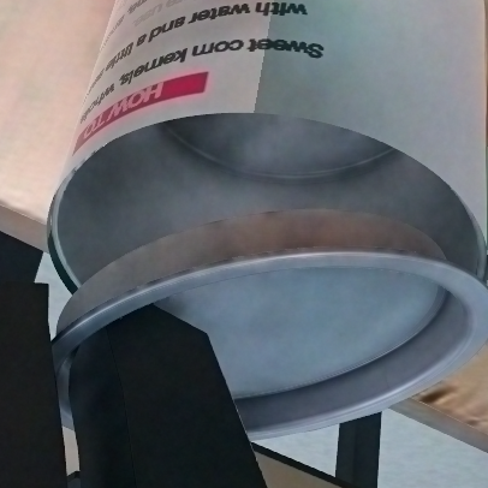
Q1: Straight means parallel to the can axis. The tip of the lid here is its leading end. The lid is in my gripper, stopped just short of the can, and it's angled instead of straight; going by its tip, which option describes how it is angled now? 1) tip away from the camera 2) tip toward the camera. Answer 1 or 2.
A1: 2

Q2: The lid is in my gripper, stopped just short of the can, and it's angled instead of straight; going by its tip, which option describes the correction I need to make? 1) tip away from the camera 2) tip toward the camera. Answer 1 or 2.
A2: 1

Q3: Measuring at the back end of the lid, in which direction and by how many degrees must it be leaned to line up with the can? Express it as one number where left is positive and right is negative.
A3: +17°

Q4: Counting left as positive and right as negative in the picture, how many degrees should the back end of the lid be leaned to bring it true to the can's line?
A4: 17°
